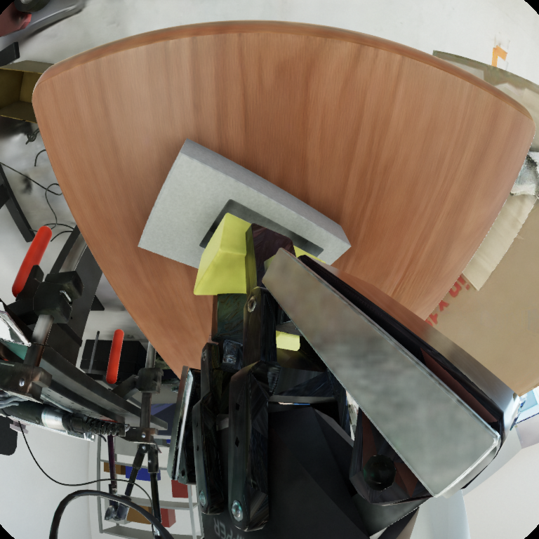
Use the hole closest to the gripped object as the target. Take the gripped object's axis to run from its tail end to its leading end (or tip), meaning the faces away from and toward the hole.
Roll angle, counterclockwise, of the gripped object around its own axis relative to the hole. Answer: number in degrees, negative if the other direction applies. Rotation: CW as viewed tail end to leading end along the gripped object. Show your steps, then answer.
Across its leading end, its midline runs from (213, 233) to (310, 277)
Matched to the hole, that would run from (214, 231) to (308, 278)
So it's rolled about 3° counterclockwise
=> +3
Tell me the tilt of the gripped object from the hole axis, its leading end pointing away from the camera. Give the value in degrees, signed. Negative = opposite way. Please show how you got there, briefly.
If it were straight, the gripped object would be seen about 45° from end-on
It's seen about 42° from end-on
Its tail end leans 45 - 42 = 3° towards the camera, so its leading end points away from the camera
=> +3
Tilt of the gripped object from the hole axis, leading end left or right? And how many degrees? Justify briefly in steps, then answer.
Leading end at (265, 257)
10 mm back along its center line: (266, 270)
If it were straight, that would be at (268, 271)
The difference has a component of 1.7 px left
At about 2.06 px/mm, that's 1.7 / 2.06 = 0.8 mm
Its tail end leans asin(0.8 / 10) = 5° that way, so its leading end points right
=> 5 deg right
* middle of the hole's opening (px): (264, 246)
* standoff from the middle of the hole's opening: 8.8 mm
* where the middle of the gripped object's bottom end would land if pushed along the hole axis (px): (264, 245)
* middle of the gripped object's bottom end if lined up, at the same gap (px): (266, 258)
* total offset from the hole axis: 0.9 mm
